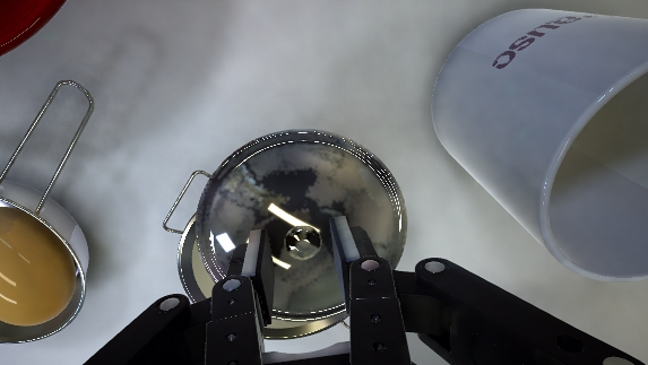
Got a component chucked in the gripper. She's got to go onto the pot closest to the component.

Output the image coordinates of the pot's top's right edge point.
(380, 260)

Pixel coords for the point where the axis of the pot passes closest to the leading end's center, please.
(280, 281)

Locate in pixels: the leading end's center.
(302, 233)

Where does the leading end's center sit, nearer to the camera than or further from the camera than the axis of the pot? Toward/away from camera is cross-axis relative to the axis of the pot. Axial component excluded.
Nearer

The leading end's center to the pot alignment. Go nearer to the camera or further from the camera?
Further

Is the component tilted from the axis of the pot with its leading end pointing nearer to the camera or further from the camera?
Further

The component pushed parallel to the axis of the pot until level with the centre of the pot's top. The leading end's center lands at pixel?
(300, 219)

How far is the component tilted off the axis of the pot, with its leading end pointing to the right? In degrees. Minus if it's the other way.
1

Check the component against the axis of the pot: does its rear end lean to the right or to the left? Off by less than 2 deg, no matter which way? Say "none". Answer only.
none

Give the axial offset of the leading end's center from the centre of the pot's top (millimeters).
11.0

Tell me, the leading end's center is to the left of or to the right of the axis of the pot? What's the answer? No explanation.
Right

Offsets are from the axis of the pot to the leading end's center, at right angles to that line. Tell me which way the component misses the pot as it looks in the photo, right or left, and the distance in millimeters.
Right, 10.9 millimeters

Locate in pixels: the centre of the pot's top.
(280, 267)

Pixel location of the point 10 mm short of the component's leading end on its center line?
(303, 243)

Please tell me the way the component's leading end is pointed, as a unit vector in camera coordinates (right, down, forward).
[-0.04, -0.35, 0.94]
